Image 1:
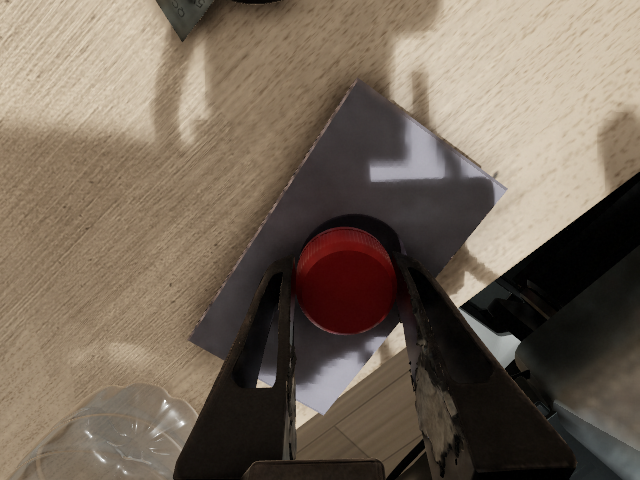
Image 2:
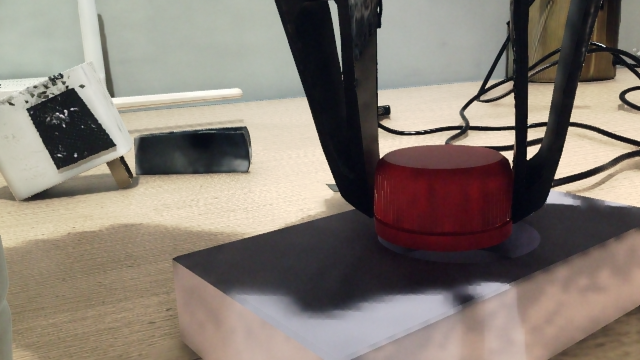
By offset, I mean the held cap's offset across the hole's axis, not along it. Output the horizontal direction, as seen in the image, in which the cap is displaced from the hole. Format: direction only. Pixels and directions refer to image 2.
left
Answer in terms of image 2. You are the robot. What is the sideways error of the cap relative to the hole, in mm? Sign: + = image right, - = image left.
-3 mm
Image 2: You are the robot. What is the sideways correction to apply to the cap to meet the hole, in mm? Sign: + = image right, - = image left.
+3 mm
